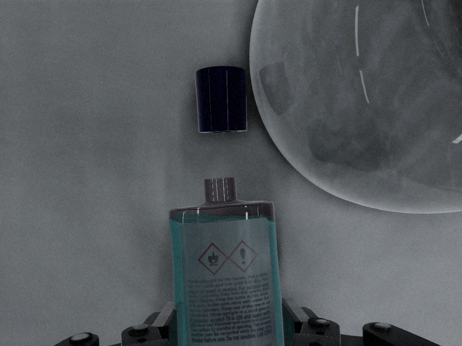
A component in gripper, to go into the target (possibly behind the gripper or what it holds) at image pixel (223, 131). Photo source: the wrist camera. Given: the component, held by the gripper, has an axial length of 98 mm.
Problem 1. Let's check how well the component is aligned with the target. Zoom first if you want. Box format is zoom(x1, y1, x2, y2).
zoom(130, 120, 320, 310)
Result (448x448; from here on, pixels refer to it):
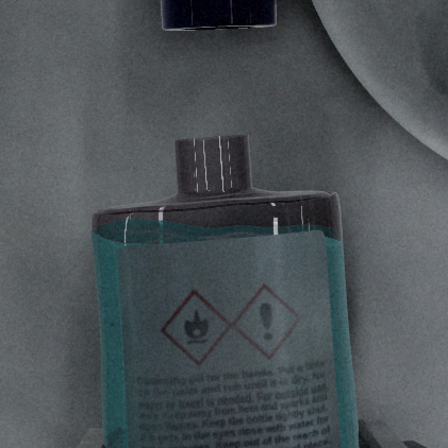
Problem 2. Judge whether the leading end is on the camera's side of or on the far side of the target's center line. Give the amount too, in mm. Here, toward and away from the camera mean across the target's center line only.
Hard to tell from this view: somewhere between 5 mm to the camera's side and 16 mm to the far side. I'd look again from closer, or from another side.
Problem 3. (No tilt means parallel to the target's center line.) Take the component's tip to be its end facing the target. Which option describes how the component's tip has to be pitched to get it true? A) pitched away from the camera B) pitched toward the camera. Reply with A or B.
B
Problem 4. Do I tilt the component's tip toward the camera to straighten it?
Yes.
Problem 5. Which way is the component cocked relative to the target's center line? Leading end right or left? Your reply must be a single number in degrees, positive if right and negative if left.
-1
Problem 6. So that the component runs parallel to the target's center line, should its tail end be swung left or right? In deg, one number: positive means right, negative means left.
-1
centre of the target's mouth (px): [219, 27]
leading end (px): [211, 138]
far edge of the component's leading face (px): [211, 139]
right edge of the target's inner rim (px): [258, 24]
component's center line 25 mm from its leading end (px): [220, 263]
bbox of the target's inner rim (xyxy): [180, 24, 258, 29]
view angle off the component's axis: 88°
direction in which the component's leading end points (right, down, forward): [-0.07, -1.00, 0.05]
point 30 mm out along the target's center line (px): [228, 179]
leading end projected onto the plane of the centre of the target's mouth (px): [204, 28]
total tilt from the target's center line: 8°
